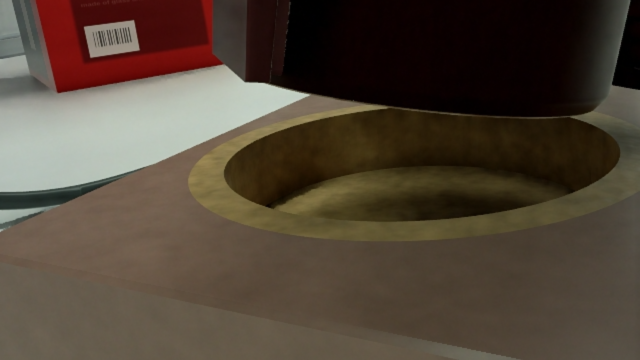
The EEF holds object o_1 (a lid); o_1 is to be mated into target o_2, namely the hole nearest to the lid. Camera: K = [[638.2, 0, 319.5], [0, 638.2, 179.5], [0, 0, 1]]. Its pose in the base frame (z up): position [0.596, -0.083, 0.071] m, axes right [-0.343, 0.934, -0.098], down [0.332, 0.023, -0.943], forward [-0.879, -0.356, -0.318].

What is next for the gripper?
Swing the lid's tail end 11° to the left and 4° nearer to the camera, pivoting on its bottom. Then slide it straight in.

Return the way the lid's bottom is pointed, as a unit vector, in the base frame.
[0.10, -0.17, -0.98]

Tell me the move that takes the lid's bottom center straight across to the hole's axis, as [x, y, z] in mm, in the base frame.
[-0.2, -0.2, 0.0]

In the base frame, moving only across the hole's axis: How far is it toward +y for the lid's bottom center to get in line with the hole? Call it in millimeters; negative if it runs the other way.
-0.2

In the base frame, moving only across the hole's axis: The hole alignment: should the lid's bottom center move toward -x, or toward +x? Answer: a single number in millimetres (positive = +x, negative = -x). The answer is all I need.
-0.2

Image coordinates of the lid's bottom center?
(409, 82)

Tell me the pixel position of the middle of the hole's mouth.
(412, 147)

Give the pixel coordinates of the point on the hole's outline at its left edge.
(230, 158)

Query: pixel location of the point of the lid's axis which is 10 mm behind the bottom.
(415, 36)

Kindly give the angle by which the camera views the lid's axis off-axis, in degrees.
83°

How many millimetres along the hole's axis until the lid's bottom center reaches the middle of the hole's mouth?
14.9 mm

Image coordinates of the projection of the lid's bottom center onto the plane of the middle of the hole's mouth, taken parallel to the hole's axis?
(413, 148)

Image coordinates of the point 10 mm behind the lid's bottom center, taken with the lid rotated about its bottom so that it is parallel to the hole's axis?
(407, 36)

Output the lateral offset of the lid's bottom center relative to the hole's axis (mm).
0.3 mm
